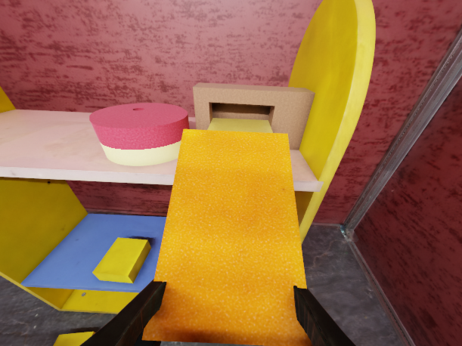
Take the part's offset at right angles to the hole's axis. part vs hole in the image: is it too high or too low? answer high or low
high

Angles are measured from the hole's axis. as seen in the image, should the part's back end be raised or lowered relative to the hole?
it should be raised.

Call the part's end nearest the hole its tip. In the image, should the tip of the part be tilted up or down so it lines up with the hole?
down

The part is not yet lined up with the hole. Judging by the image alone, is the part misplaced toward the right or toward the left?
Toward the left
